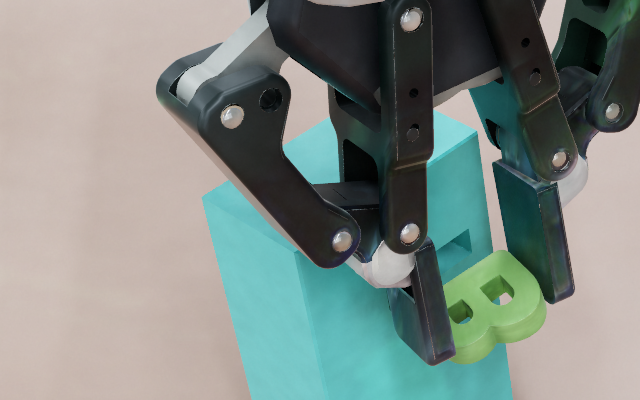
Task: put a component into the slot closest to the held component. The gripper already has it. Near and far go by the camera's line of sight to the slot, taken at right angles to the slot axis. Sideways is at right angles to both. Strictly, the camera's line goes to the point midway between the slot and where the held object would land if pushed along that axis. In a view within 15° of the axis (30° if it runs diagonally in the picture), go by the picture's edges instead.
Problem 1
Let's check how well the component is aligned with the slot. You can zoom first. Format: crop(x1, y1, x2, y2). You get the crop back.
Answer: crop(360, 150, 610, 400)
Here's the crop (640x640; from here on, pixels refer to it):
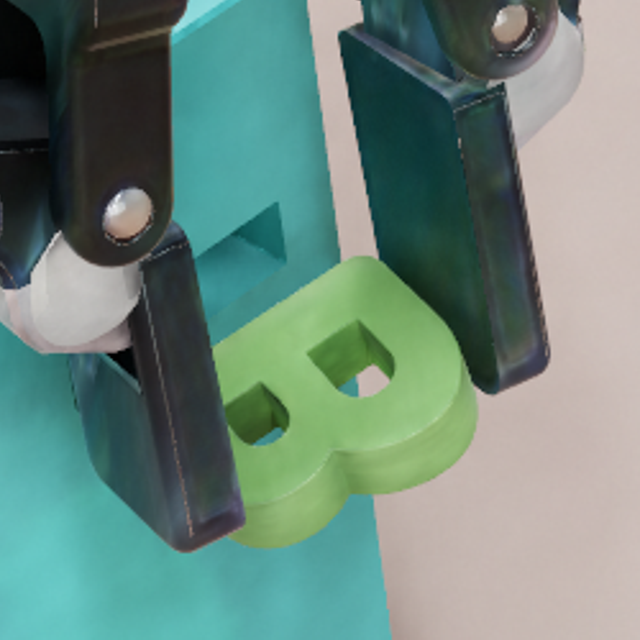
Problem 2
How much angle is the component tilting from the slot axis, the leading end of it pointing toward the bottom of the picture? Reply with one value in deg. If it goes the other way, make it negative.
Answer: -15
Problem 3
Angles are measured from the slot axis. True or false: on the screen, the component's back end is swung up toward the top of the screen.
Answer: False
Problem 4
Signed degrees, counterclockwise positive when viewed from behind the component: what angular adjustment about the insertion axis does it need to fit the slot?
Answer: -13
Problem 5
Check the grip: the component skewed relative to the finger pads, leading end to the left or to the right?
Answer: Right
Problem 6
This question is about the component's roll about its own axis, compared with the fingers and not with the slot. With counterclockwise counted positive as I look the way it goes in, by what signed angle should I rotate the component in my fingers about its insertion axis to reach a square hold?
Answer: -13°
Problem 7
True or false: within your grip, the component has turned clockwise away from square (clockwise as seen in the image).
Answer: False
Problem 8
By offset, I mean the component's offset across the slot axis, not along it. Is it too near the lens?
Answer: Yes
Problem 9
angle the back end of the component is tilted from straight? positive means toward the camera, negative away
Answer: +5°
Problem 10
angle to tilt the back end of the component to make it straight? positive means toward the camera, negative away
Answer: -5°
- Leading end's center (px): [256, 345]
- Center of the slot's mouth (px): [178, 305]
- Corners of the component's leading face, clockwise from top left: [130, 398], [362, 246], [380, 293], [151, 444]
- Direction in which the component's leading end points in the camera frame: [-0.46, -0.55, 0.70]
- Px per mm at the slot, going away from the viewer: 5.7
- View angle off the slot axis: 52 degrees
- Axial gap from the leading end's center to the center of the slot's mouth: 13.2 mm
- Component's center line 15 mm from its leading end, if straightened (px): [357, 402]
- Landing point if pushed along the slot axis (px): [171, 297]
